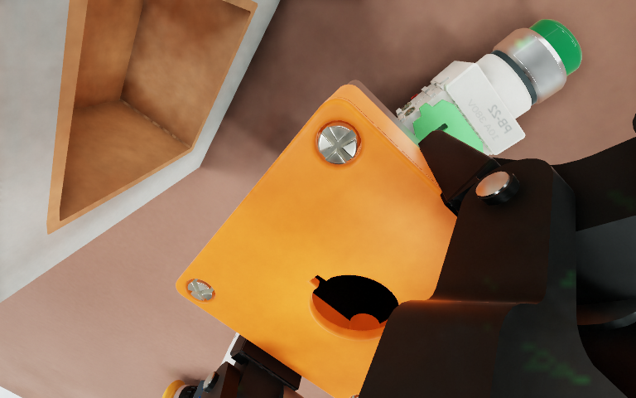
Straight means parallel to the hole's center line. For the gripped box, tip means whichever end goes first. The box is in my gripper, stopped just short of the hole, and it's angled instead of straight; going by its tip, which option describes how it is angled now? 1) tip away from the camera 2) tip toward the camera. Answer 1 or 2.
2
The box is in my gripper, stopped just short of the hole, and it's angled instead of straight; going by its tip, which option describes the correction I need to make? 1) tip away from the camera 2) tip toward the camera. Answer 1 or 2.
1
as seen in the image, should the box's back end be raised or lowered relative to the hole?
it should be raised.
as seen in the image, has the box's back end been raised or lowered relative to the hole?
it's been lowered.
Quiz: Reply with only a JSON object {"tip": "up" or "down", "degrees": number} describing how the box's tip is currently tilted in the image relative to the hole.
{"tip": "up", "degrees": 5}
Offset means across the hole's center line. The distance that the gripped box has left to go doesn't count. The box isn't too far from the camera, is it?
No, it isn't.
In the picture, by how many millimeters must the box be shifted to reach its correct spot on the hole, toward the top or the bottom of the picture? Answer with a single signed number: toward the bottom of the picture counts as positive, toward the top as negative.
+4.0 mm
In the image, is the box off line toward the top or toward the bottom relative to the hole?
Toward the top
